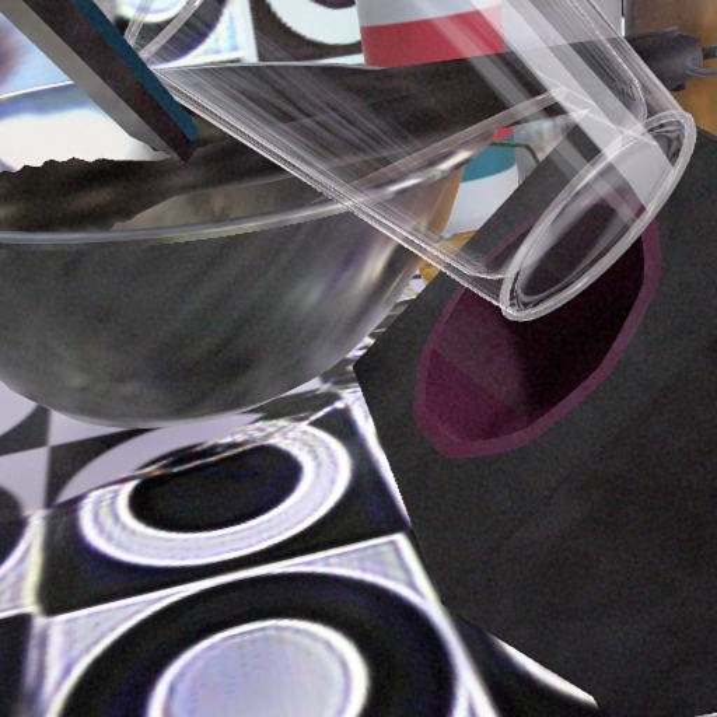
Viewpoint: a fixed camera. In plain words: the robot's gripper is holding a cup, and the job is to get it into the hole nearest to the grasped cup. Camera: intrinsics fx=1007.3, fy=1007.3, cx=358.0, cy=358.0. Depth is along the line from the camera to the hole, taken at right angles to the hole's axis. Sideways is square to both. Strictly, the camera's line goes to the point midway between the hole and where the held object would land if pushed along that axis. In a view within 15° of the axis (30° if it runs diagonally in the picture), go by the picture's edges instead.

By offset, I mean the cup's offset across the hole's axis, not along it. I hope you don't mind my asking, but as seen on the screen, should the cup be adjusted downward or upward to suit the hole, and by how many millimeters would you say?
Downward, 24.0 mm

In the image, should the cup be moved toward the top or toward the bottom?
Bottom

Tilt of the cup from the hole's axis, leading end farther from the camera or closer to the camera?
closer

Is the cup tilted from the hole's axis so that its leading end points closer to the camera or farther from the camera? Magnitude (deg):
closer, 13 deg

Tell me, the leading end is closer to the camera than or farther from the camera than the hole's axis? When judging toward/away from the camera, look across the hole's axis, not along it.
closer

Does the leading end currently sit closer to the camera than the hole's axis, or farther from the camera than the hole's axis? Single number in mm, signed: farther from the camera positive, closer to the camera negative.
-4.2
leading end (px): (595, 219)
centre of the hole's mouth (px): (526, 319)
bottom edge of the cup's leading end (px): (507, 318)
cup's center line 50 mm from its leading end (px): (402, 50)
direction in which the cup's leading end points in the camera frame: [0.77, 0.60, 0.22]
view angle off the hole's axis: 58 deg
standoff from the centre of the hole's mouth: 6.5 mm
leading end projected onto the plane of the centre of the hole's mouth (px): (615, 238)
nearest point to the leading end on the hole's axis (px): (505, 301)
